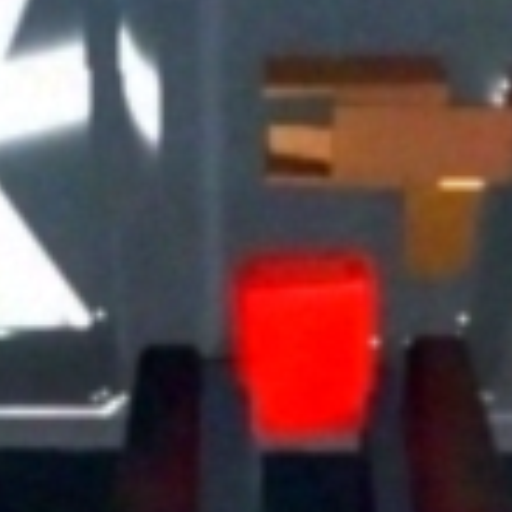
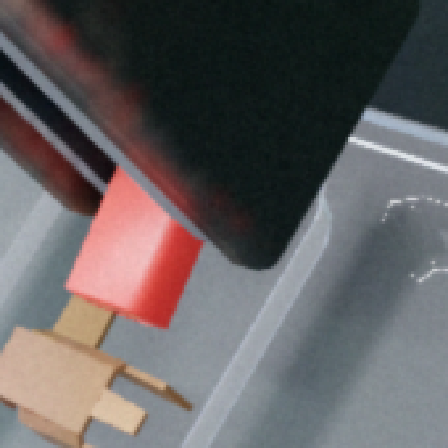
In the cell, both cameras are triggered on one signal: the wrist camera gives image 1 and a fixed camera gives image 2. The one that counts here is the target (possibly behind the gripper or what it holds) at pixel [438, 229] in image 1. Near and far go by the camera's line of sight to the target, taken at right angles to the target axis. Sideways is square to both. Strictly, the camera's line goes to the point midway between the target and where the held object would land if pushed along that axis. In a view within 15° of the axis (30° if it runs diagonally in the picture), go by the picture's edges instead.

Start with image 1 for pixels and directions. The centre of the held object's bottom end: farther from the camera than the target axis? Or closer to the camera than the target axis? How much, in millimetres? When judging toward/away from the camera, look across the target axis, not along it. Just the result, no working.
Farther, 2.6 mm
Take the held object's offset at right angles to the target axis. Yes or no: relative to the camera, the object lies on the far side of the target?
Yes
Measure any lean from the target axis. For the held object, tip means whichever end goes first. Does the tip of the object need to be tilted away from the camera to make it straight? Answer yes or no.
no
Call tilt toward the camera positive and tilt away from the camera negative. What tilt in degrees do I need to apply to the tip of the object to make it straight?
+7°
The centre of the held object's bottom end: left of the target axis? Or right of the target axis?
Left
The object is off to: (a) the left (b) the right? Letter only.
a
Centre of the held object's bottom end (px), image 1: (304, 326)
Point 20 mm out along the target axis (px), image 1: (480, 464)
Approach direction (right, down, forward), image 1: [-0.07, -0.63, 0.77]
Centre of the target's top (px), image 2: (98, 294)
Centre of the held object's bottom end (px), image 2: (165, 248)
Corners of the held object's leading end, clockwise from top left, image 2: (157, 165), (238, 187), (174, 337), (95, 308)
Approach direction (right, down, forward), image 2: [0.63, 0.56, 0.54]
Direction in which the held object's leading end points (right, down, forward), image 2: [0.69, 0.45, 0.56]
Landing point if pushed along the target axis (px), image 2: (204, 282)
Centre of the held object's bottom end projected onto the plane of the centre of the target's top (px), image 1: (302, 275)
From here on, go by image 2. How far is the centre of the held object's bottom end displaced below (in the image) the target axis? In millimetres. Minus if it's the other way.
-5.6
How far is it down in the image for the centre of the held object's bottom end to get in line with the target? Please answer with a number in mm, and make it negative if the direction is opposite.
5.6
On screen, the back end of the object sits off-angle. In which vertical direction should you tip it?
Up
